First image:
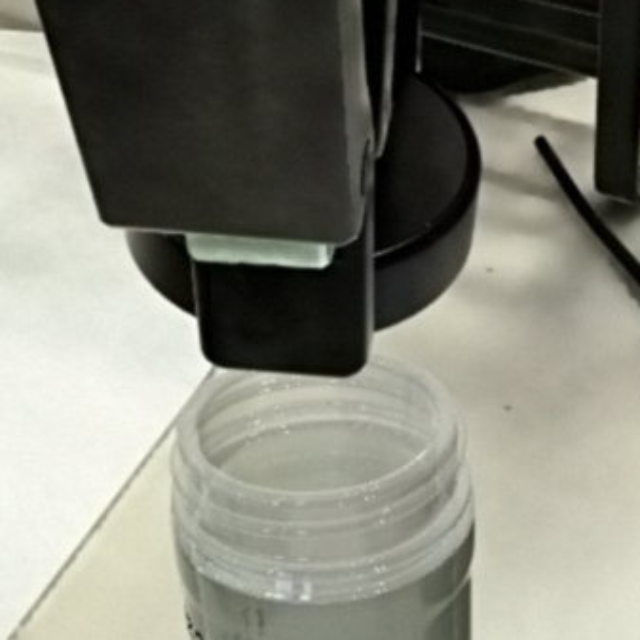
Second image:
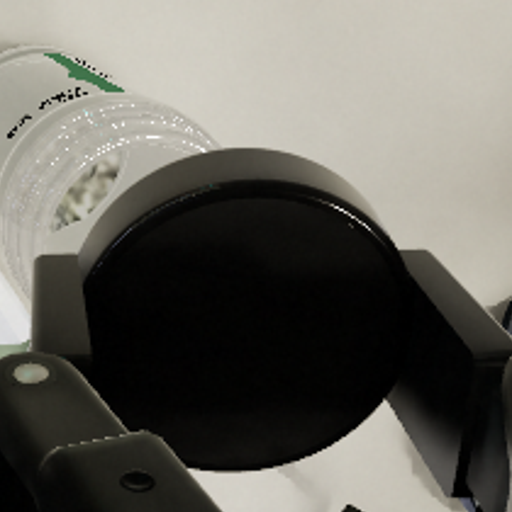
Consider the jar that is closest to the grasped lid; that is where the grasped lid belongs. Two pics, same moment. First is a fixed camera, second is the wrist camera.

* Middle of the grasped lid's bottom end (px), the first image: (298, 218)
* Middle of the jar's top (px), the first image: (315, 416)
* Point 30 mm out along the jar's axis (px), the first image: (302, 241)
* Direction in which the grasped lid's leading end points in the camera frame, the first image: [-0.02, 0.64, 0.77]
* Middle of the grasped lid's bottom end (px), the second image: (229, 298)
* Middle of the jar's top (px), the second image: (146, 246)
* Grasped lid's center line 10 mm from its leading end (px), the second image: (239, 330)
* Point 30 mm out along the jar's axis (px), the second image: (203, 303)
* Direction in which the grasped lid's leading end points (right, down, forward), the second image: [0.03, -0.51, 0.86]
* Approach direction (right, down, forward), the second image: [-0.20, -0.37, 0.91]
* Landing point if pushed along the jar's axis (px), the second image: (164, 239)
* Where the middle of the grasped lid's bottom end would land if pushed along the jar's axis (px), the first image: (311, 403)
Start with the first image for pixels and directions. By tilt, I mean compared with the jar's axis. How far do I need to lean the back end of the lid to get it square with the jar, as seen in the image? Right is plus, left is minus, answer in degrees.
-5°
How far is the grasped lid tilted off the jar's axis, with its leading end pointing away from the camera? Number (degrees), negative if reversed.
+15
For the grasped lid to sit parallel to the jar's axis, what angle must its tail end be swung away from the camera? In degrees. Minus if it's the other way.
+15
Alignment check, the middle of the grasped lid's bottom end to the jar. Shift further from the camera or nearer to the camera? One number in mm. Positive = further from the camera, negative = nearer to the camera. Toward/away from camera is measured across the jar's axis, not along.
-3.7
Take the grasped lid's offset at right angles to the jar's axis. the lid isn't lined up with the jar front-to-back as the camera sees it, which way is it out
back, away from the camera
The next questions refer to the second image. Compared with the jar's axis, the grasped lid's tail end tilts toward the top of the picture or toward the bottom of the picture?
Down
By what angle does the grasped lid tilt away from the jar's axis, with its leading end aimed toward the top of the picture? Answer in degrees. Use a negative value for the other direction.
+8
